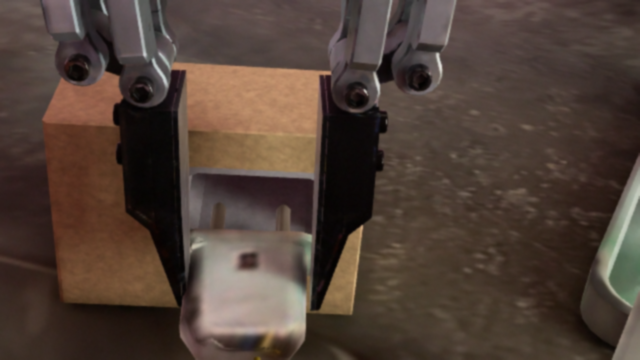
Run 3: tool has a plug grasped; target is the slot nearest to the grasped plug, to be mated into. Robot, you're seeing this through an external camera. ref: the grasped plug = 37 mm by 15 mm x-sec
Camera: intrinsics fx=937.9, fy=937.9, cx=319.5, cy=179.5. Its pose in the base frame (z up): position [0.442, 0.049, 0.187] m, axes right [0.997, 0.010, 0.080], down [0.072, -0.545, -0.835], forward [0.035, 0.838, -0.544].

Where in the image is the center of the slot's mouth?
(252, 205)
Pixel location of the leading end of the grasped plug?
(251, 206)
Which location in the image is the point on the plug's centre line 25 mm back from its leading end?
(246, 273)
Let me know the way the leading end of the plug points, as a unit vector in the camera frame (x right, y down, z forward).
[-0.01, -0.66, 0.75]
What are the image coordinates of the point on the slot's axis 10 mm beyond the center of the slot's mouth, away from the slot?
(251, 226)
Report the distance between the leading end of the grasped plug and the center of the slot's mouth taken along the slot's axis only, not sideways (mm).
1 mm
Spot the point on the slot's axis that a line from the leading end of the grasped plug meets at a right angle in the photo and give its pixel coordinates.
(252, 207)
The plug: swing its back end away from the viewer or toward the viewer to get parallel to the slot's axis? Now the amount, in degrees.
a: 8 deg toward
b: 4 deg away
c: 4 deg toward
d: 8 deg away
a
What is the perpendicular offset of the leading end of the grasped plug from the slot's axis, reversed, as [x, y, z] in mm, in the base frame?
[0.3, 0.0, -0.5]
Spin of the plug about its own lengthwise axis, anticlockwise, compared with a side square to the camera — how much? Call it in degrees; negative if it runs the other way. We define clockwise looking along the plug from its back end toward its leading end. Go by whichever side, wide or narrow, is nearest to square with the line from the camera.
3
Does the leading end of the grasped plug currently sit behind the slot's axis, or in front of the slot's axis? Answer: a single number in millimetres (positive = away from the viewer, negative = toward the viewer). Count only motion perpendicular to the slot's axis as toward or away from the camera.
-1
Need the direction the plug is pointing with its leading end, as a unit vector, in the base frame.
[-0.03, 0.99, 0.14]
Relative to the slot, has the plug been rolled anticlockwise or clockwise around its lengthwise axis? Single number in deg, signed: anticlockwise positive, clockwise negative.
1
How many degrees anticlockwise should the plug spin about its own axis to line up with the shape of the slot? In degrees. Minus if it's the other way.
-1
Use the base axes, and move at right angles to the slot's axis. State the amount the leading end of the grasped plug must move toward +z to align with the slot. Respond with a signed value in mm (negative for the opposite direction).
-1
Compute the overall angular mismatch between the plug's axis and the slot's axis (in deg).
8 deg
